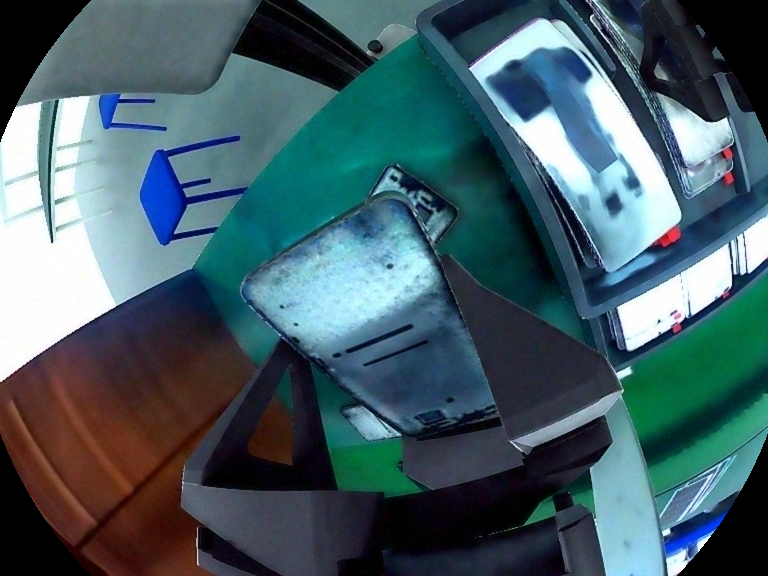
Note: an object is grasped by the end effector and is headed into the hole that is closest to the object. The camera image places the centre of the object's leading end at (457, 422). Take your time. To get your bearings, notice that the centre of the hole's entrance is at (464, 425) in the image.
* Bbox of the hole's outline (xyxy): [415, 404, 519, 441]
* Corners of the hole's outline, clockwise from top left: (415, 426), (516, 404), (519, 421), (416, 441)
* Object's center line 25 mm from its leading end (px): (446, 409)
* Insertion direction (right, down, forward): [0.60, 0.47, 0.65]
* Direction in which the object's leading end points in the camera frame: [0.49, 0.69, 0.53]
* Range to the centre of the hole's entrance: 21.8 cm
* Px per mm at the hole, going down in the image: 1.3
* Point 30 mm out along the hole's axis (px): (446, 422)
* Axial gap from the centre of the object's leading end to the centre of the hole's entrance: 8.3 mm
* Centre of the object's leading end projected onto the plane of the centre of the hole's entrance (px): (461, 423)
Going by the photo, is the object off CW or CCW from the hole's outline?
It's off 8.8° CCW.
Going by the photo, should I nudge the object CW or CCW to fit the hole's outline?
Nudge it 8.8° CW.
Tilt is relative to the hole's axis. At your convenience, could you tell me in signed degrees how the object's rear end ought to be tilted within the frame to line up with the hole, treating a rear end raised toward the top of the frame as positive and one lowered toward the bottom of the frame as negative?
-15.8°
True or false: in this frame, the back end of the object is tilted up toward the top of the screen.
True
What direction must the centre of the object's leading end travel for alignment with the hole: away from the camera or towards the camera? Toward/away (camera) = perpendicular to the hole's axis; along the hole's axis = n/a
Towards
